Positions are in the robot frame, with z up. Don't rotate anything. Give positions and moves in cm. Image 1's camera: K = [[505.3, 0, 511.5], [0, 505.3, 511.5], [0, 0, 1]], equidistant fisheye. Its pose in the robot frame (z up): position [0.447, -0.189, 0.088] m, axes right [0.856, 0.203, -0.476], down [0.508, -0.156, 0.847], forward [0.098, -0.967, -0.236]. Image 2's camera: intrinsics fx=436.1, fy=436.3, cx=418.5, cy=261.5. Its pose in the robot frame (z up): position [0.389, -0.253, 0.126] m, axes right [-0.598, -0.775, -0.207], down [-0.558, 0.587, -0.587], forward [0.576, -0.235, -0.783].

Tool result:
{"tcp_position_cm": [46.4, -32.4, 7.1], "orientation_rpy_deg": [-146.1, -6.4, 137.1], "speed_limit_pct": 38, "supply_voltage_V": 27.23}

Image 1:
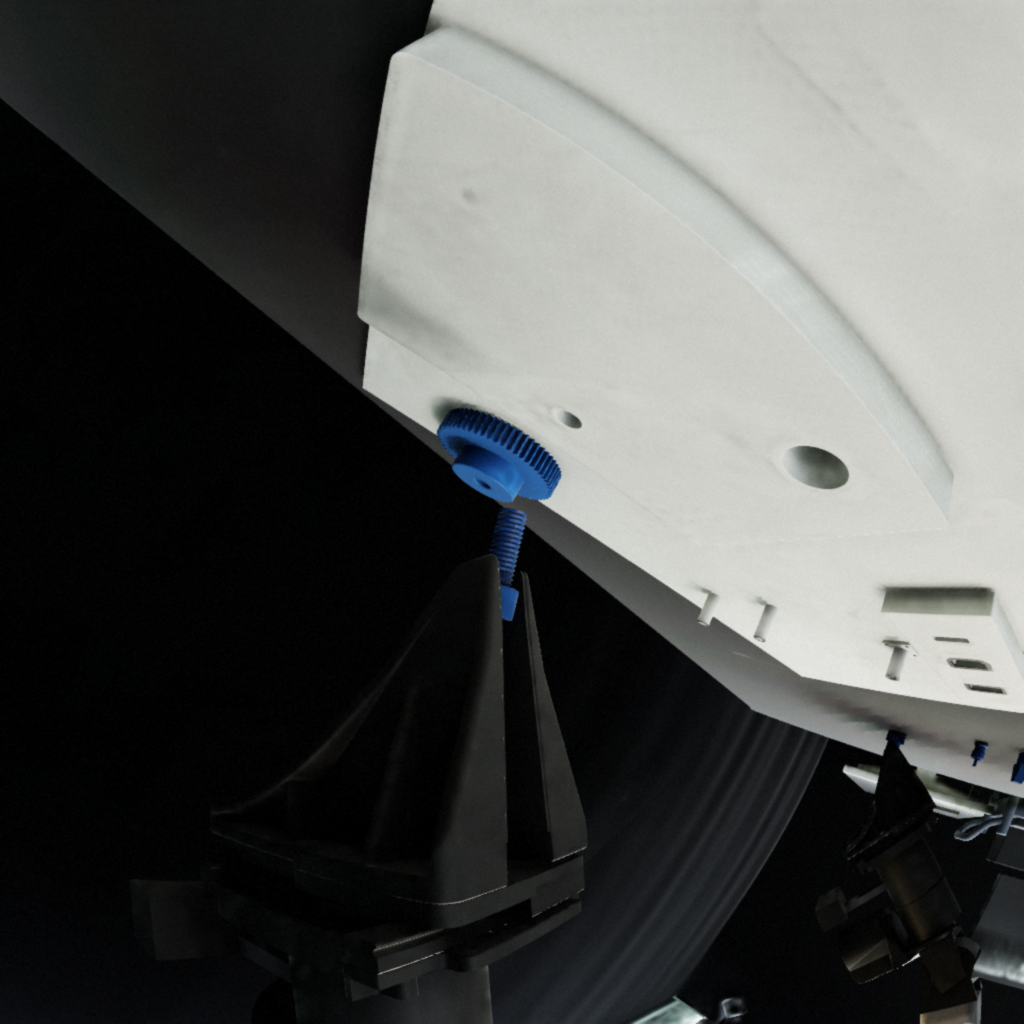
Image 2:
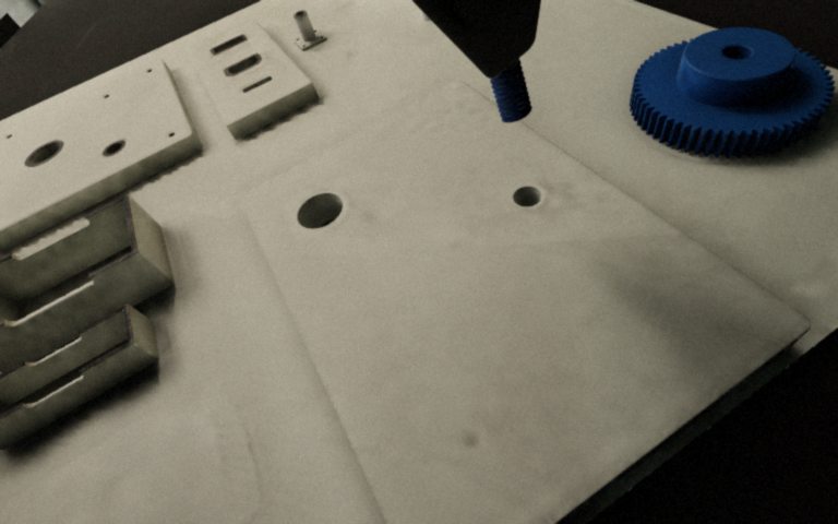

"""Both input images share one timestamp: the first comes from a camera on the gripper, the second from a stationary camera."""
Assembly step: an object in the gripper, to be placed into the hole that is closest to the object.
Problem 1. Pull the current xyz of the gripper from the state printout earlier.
[46.4, -32.4, 7.1]
